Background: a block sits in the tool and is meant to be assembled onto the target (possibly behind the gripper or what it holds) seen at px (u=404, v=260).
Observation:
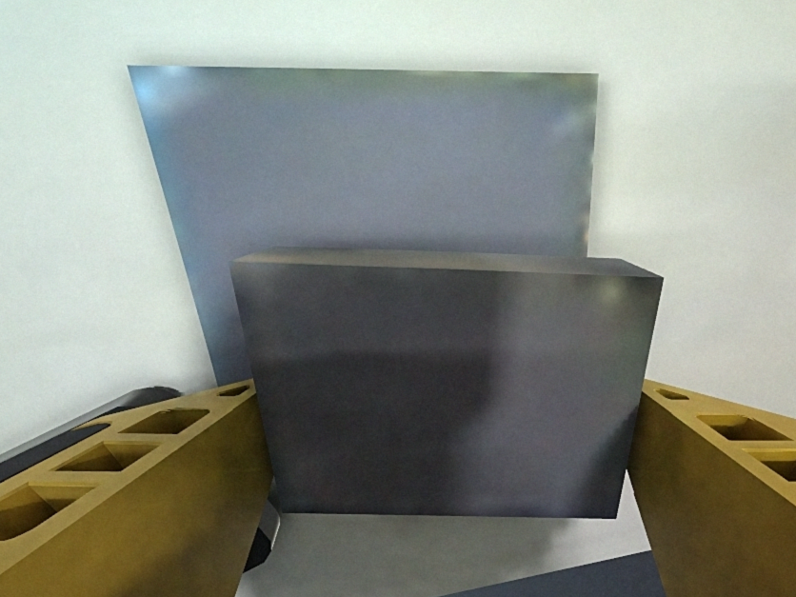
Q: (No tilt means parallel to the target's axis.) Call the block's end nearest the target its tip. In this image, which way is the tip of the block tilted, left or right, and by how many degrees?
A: Right, 11 degrees
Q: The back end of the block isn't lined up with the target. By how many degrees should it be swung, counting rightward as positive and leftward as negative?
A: +11°
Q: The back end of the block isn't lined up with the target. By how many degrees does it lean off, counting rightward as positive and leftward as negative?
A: -11°
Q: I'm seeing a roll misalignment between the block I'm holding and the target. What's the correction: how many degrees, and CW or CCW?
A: 3° CCW
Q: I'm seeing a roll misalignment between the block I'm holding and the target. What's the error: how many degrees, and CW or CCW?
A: 3° CW
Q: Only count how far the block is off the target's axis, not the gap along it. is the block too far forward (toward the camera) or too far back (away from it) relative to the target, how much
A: too far back, 31.5 mm
